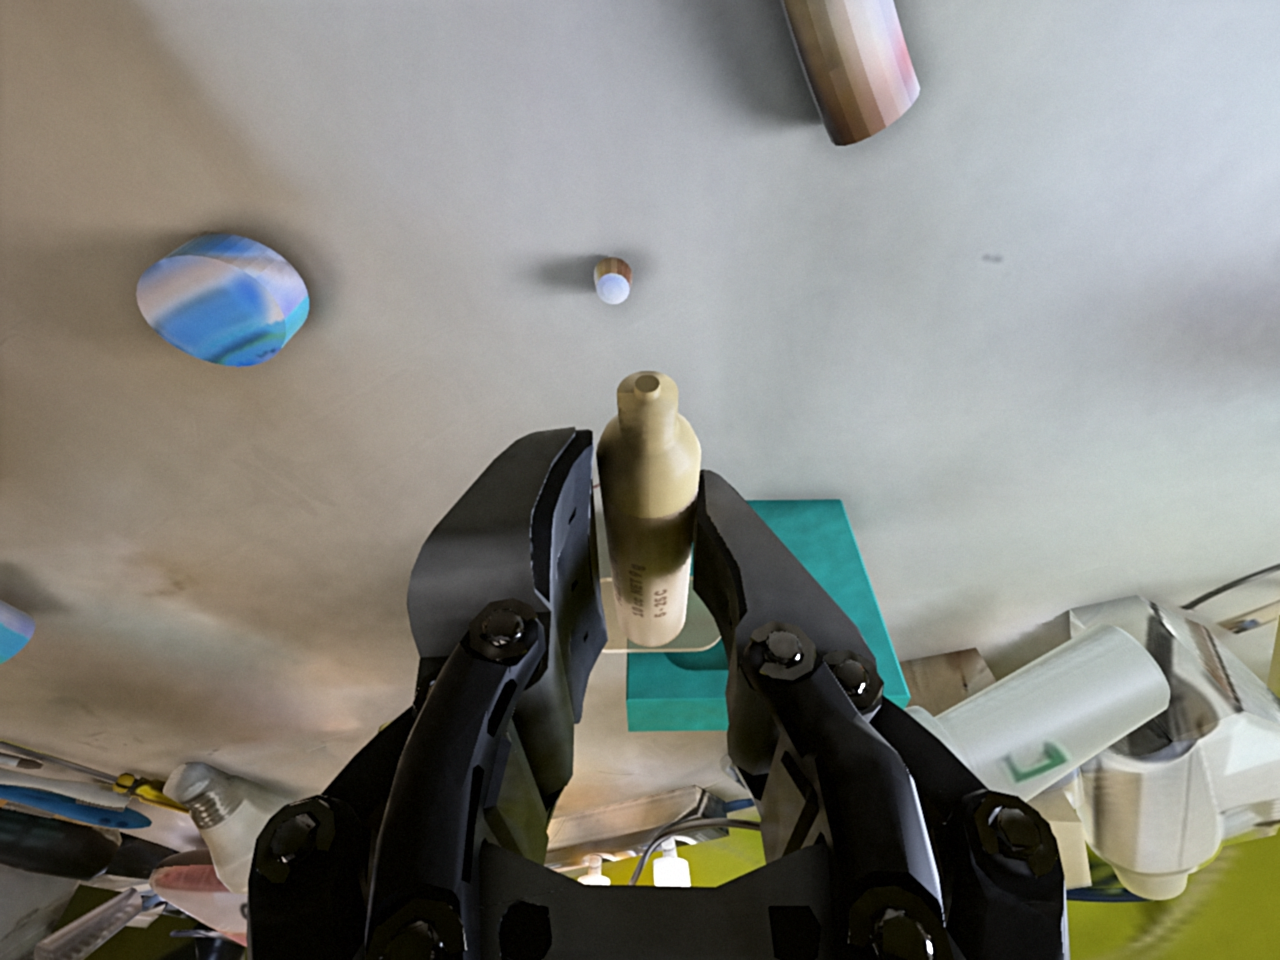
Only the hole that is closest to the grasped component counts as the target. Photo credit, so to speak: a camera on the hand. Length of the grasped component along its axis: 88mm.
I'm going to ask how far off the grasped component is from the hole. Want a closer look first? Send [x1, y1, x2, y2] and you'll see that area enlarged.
[270, 160, 1000, 890]
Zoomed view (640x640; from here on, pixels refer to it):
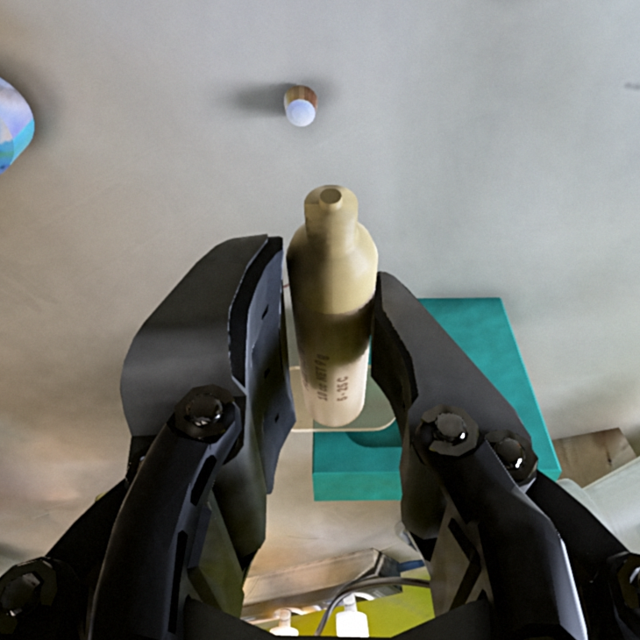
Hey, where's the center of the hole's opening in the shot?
(406, 414)
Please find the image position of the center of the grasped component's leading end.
(334, 398)
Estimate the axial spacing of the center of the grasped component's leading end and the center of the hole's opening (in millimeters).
13
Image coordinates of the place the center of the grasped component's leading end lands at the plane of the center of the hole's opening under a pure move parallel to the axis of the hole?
(334, 422)
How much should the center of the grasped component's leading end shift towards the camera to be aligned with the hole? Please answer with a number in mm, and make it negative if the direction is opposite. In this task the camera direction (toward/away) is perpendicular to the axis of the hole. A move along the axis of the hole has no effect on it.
-5
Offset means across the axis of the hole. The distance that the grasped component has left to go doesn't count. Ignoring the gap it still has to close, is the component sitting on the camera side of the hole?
Yes
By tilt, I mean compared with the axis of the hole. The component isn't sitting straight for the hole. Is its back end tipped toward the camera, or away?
Toward
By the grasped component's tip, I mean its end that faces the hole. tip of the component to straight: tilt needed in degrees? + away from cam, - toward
-12°
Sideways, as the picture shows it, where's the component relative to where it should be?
Too far left
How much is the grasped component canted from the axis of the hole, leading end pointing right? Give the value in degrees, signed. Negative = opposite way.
-1
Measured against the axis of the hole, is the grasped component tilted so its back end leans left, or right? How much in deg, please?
1° right
